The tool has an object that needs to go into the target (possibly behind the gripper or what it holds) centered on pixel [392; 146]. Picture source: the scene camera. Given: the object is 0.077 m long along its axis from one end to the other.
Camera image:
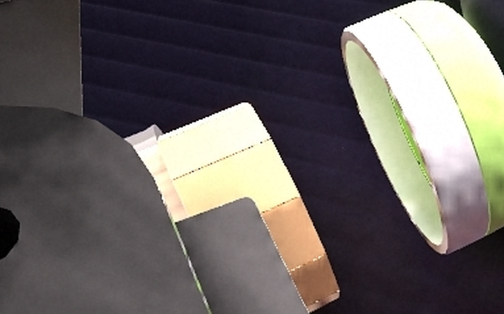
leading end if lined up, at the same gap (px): (288, 192)
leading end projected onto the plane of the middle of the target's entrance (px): (394, 155)
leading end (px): (292, 201)
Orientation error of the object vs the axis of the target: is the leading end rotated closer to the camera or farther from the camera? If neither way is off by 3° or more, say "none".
farther
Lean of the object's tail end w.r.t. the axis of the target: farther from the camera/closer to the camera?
closer
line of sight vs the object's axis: 85.9°
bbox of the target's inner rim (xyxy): [345, 40, 441, 244]
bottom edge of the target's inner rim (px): (436, 245)
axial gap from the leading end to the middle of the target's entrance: 20.9 mm
